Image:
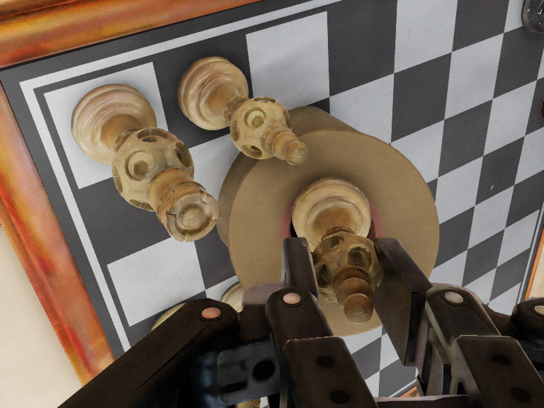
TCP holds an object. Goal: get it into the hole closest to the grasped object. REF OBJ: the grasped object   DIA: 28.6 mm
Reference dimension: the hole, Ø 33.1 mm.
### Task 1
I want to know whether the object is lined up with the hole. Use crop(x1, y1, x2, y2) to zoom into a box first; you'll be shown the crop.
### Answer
crop(140, 50, 450, 360)
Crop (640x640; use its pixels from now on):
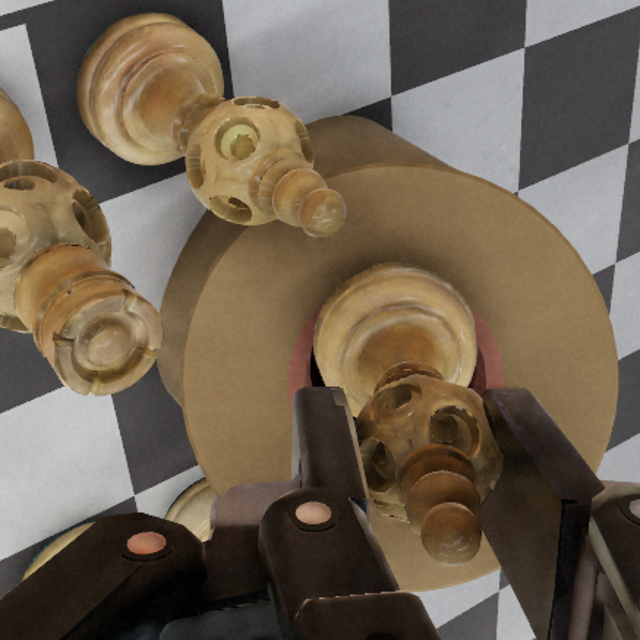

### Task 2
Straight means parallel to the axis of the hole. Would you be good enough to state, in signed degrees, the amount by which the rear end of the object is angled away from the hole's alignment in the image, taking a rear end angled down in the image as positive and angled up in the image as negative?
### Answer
+14°

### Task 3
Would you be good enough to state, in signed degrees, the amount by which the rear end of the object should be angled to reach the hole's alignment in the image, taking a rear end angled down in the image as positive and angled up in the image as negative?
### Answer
-14°

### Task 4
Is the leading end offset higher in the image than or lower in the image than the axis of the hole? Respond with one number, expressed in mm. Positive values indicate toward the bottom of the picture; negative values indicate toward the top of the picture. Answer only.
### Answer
-8.9

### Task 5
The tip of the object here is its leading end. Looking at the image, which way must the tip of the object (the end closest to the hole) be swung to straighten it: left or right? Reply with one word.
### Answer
right

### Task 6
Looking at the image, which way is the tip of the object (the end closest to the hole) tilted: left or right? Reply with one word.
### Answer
left

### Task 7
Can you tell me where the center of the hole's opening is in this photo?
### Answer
[395, 382]

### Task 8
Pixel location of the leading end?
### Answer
[394, 338]

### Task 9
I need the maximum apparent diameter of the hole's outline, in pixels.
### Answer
182

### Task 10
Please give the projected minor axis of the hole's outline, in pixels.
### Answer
178

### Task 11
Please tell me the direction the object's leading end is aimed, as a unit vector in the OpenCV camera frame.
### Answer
[-0.01, -0.35, 0.94]

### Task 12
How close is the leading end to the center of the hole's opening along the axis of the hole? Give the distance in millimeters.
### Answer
Unclear from nearly end-on: probably 0 to 8 mm. A side view would help.

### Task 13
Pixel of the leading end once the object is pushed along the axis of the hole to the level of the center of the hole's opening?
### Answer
[393, 334]

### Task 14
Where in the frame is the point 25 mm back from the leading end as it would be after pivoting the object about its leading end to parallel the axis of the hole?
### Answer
[397, 359]

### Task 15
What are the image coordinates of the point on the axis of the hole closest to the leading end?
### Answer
[396, 387]
